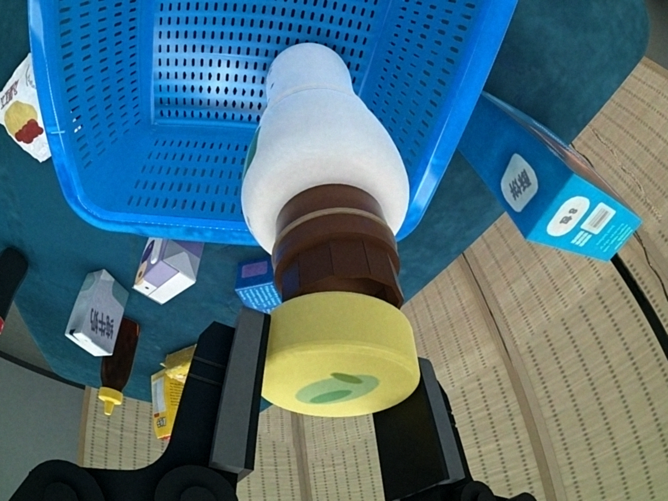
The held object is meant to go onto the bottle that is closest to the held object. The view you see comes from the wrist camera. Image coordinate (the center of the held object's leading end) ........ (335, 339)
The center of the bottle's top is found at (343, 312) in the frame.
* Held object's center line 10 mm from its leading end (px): (335, 373)
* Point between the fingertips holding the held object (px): (328, 372)
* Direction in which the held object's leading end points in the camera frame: [0.00, -0.65, 0.76]
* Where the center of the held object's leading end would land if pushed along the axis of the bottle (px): (332, 313)
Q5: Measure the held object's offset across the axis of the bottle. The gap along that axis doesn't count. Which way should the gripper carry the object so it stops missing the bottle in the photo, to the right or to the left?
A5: It should carry it to the right.
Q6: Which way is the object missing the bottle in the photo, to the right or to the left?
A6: It's missing it to the left.
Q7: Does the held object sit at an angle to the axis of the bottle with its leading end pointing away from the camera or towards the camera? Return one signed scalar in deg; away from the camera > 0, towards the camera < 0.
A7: +7
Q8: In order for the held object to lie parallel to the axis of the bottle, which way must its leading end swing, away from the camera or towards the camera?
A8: Towards
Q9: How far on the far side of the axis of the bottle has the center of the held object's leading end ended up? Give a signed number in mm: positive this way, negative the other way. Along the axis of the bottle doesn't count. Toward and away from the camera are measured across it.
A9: -0.4
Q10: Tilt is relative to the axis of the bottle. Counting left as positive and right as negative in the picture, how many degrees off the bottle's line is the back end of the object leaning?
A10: 6°
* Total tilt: 9 deg
